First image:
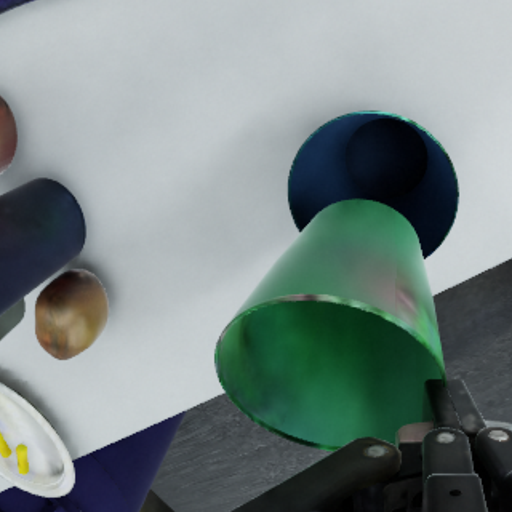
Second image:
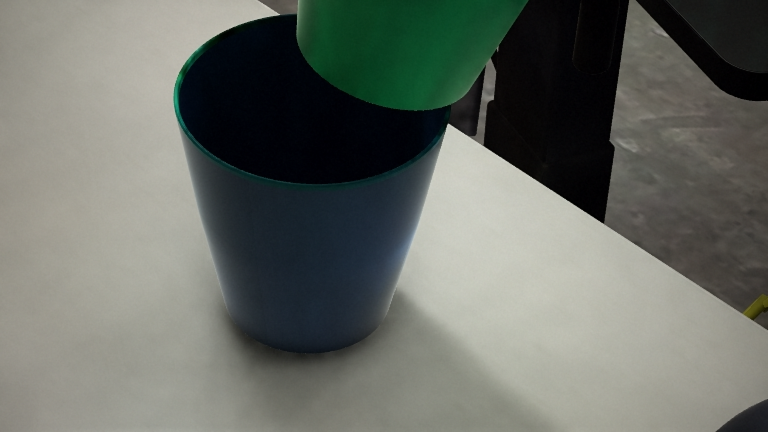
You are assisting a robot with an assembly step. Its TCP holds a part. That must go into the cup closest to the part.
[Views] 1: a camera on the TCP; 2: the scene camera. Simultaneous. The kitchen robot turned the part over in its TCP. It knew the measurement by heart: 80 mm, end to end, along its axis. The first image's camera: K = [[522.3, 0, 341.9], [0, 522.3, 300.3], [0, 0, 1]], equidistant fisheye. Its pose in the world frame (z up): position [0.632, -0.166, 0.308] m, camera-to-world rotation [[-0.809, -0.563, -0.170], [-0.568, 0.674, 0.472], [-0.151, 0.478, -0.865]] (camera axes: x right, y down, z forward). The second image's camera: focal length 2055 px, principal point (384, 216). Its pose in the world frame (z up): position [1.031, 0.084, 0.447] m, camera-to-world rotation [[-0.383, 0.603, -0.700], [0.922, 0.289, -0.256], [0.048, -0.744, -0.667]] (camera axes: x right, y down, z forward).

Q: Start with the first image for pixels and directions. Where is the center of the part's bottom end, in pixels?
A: (361, 249)

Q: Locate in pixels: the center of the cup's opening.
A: (372, 196)

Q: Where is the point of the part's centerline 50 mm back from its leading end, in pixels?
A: (344, 327)

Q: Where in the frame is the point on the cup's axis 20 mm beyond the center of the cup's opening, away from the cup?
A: (367, 210)

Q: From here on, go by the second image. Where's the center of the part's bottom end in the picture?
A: (386, 52)

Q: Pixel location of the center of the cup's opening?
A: (312, 95)

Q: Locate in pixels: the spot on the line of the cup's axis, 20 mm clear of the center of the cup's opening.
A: (314, 39)

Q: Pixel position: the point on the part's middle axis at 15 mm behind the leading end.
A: (399, 9)

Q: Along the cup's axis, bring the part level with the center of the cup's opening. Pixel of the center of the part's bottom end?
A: (383, 93)

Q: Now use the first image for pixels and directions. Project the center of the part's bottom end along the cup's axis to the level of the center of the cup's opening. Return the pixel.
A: (365, 237)

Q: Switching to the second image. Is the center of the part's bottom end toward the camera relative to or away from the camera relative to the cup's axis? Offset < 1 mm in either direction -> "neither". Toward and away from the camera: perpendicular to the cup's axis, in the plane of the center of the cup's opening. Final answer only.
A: away

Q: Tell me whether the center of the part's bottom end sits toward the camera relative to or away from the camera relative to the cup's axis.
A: away

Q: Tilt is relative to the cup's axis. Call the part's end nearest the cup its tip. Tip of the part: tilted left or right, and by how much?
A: Left by 12°

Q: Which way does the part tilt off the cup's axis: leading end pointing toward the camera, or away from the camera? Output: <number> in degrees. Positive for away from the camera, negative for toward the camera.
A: -2

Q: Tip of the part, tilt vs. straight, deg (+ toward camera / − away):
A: 2°

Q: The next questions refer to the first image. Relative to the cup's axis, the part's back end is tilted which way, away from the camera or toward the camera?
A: away
